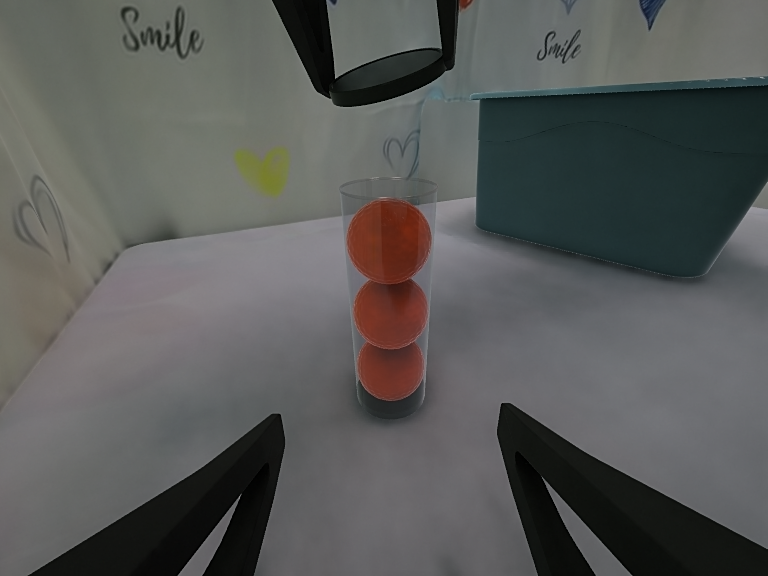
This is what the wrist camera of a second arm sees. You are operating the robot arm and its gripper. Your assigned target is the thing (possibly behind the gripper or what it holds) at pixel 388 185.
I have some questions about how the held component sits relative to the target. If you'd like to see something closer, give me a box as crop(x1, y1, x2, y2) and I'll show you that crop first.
crop(270, 20, 520, 270)
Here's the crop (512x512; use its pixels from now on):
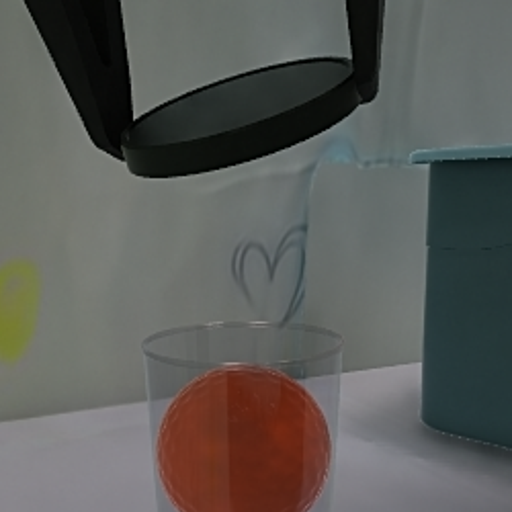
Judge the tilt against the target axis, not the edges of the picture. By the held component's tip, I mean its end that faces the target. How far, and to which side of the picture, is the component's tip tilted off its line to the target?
13° to the right
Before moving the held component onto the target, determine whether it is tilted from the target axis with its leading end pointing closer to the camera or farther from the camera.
Farther
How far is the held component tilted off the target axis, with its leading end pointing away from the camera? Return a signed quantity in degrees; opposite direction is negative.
+16
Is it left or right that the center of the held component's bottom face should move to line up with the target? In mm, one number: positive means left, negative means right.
+0.1
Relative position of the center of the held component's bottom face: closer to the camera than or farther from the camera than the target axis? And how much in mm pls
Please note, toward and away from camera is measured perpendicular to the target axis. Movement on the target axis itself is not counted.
Unclear from this view: probably between 6.0 mm closer and 4.0 mm farther. A closer look or another angle would help.
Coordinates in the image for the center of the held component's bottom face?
(240, 129)
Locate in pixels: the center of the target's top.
(242, 339)
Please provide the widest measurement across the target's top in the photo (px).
204
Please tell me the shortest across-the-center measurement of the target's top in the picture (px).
43
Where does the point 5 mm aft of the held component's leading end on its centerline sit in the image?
(234, 99)
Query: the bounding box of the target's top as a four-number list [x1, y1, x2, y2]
[141, 320, 345, 363]
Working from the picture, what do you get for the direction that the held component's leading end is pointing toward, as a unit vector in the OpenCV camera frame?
[0.25, 0.68, 0.69]
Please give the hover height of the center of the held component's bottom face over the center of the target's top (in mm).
40.3
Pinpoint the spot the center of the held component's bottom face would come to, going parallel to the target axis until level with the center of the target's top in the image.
(243, 339)
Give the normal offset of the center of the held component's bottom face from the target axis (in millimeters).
0.2
